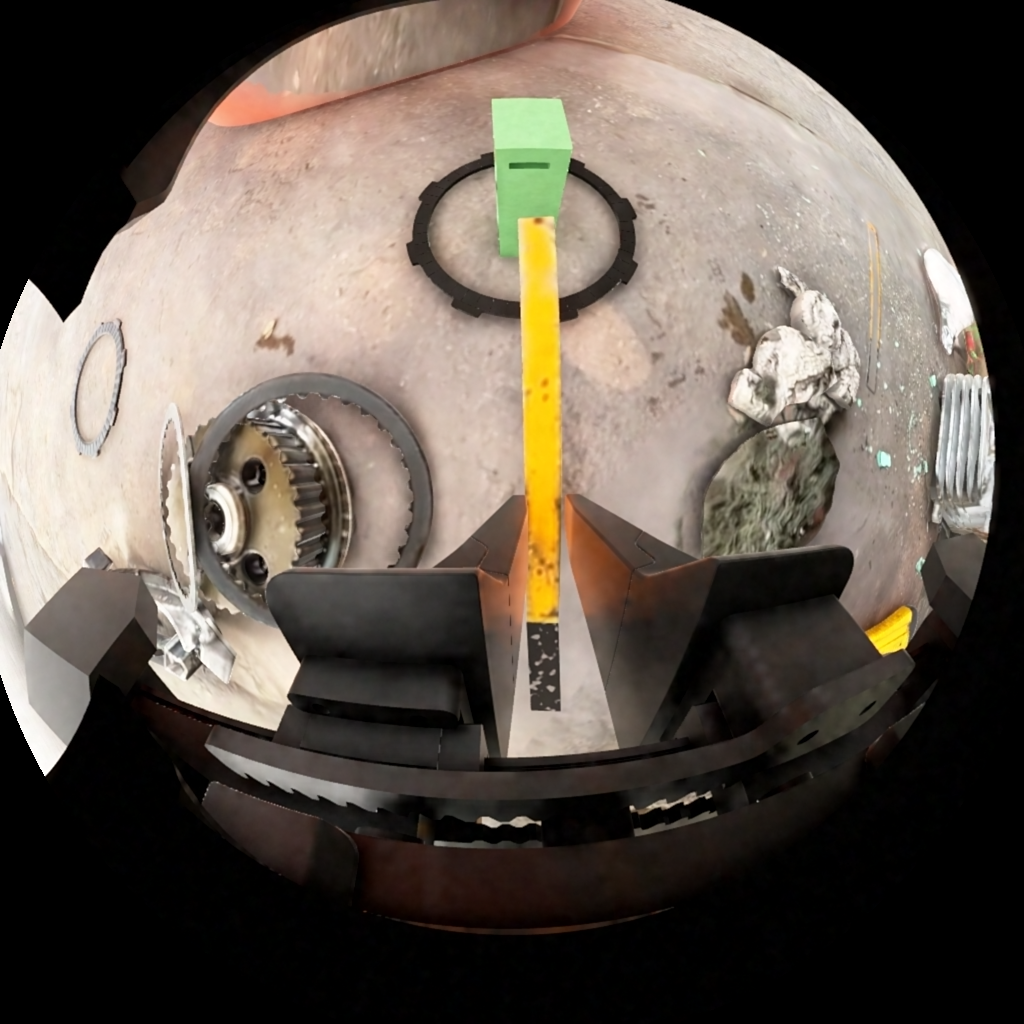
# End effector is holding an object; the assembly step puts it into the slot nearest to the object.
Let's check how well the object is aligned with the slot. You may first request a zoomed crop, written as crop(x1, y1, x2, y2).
crop(460, 120, 690, 350)
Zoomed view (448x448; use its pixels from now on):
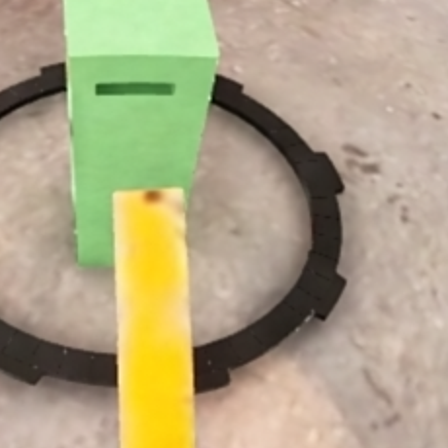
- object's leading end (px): (148, 190)
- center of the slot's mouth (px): (135, 88)
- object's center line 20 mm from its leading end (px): (153, 290)
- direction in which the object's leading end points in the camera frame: [-0.03, -0.97, -0.22]
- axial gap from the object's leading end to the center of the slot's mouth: 24 mm
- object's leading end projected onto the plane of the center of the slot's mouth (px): (137, 97)
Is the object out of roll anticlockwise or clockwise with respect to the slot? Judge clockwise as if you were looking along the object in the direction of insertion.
anticlockwise
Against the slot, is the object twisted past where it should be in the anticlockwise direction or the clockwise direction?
anticlockwise
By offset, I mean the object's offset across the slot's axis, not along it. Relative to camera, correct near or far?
Near
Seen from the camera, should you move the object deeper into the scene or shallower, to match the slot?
Shallower
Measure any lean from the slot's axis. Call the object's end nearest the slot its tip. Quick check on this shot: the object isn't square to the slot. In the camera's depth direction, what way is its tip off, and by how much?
Toward the camera, 4.9°
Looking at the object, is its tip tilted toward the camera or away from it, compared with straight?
toward
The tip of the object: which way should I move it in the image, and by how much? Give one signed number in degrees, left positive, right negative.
2.2°
